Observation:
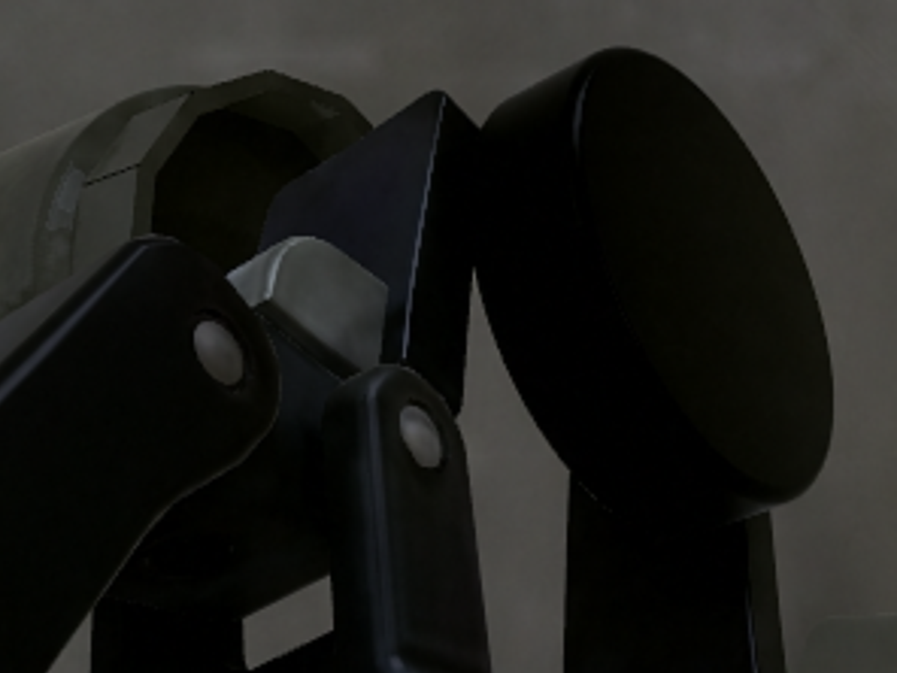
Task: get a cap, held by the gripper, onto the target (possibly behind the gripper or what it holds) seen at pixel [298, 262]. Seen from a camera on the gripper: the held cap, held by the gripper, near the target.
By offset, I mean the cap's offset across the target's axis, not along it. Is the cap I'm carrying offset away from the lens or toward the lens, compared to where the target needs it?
It's offset away from the lens.
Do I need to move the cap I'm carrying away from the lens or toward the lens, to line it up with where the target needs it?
I need to move it toward the lens.
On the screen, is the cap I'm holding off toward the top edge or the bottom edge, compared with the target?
bottom
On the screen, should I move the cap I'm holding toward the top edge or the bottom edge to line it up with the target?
top
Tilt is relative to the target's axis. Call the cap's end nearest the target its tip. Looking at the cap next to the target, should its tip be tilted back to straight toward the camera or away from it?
Its tip should be tilted back away from the camera.
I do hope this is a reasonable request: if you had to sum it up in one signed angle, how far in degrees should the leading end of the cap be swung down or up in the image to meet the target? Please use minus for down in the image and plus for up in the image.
+10°
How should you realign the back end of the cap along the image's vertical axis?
Tilt it down
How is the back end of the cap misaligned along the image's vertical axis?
Tilted up
